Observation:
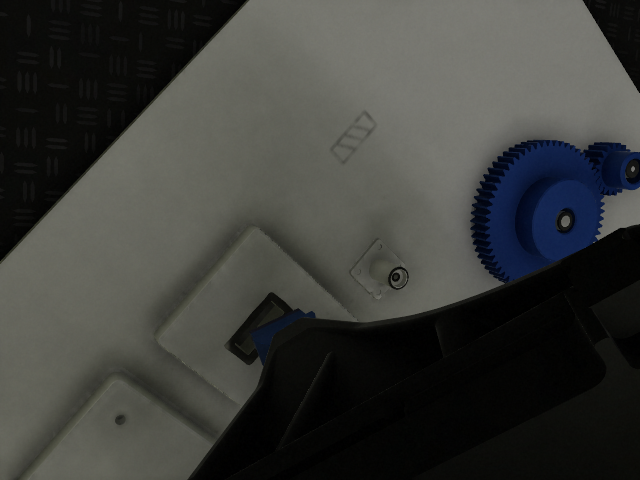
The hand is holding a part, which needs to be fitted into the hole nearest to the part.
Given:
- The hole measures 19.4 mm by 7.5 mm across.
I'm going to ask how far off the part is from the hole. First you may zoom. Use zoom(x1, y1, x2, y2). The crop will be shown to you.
zoom(200, 250, 320, 370)
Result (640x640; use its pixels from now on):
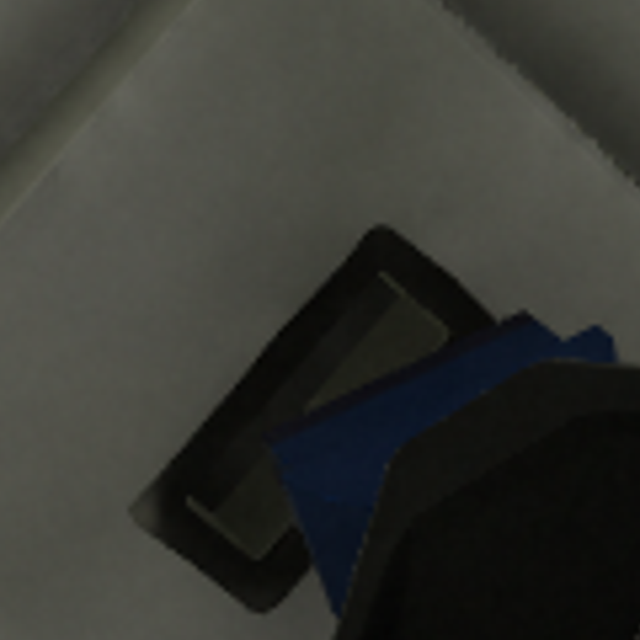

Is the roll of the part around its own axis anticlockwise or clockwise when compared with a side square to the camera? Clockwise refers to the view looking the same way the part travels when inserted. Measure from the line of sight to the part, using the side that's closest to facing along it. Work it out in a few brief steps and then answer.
Across its leading end, its midline runs from (276, 480) to (540, 353)
Square to the camera, that would run from (309, 528) to (509, 305)
So it's rolled about 25° clockwise
=> clockwise

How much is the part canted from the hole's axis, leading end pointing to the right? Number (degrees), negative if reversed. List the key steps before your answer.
Leading end at (410, 416)
10 mm back along its center line: (468, 469)
If it were straight, that would be at (468, 465)
The difference has a component of 0.1 px to the left
At about 15.88 px/mm, that's 0.1 / 15.88 = 0.0 mm
Its tail end leans asin(0.0 / 10) = 0° that way
=> 0

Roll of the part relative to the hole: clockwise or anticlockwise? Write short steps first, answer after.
Across its leading end, its midline runs from (276, 480) to (540, 353)
Matched to the hole, that would run from (312, 530) to (507, 303)
So it's rolled about 27° clockwise
=> clockwise

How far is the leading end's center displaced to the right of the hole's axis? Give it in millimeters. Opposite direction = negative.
+2.6

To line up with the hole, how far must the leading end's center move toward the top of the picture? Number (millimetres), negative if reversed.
-2.7

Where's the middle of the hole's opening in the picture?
(322, 418)

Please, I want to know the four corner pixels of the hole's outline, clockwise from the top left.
(380, 267), (459, 336), (263, 569), (180, 502)

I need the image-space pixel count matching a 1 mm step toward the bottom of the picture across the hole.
14.9

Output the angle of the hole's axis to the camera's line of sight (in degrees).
26°

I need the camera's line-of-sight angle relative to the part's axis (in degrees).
28°

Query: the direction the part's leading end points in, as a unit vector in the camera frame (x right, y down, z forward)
[-0.40, -0.19, 0.89]

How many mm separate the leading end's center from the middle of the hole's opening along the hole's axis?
9.4 mm

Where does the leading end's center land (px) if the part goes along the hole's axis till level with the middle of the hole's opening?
(359, 373)
